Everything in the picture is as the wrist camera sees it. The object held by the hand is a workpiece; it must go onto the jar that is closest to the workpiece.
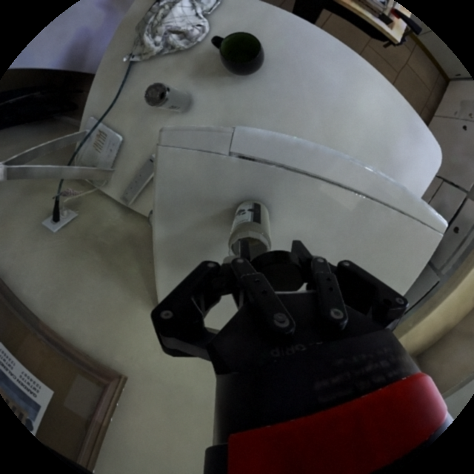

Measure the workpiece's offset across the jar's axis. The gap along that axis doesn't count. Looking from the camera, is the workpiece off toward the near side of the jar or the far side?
Near side
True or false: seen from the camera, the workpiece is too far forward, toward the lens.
True
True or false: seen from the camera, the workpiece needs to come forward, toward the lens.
False
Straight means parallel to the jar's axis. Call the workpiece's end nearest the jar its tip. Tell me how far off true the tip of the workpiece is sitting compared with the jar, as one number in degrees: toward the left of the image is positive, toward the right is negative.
5°
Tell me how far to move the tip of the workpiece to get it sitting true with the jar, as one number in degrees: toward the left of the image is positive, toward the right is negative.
-5°
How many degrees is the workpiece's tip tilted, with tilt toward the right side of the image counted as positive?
-5°
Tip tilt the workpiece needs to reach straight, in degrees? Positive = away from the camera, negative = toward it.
+9°
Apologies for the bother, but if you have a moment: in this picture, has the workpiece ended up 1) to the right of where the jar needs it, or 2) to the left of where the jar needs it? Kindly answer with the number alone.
1
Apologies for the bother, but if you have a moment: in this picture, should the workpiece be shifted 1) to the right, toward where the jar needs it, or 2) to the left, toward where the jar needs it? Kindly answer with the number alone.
2
